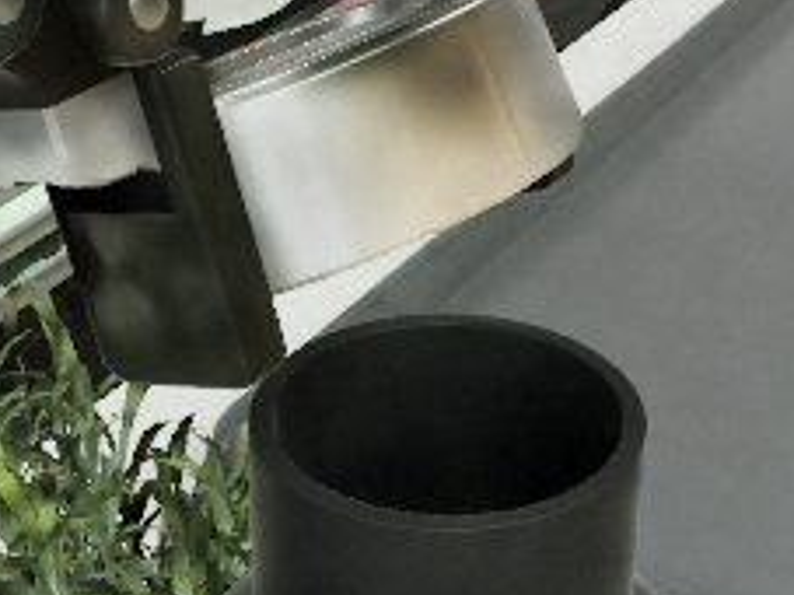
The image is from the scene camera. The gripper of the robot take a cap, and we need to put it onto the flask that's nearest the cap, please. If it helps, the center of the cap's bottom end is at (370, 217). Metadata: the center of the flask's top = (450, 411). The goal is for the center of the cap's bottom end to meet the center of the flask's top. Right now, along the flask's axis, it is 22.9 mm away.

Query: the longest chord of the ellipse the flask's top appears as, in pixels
397

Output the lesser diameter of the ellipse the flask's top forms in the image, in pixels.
214

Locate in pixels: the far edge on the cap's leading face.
(399, 168)

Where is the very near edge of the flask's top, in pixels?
(451, 530)

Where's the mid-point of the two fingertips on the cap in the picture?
(370, 299)

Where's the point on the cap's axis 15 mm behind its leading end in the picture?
(321, 103)

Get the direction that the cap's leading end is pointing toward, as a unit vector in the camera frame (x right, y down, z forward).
[0.34, 0.90, 0.27]

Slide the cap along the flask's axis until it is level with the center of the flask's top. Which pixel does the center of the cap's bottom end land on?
(369, 375)

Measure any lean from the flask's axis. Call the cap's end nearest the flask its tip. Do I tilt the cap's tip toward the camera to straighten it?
No.

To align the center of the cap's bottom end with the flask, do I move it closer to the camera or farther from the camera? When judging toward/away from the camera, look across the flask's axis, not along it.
Closer

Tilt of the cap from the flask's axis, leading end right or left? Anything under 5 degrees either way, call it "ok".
Right

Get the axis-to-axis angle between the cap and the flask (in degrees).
29
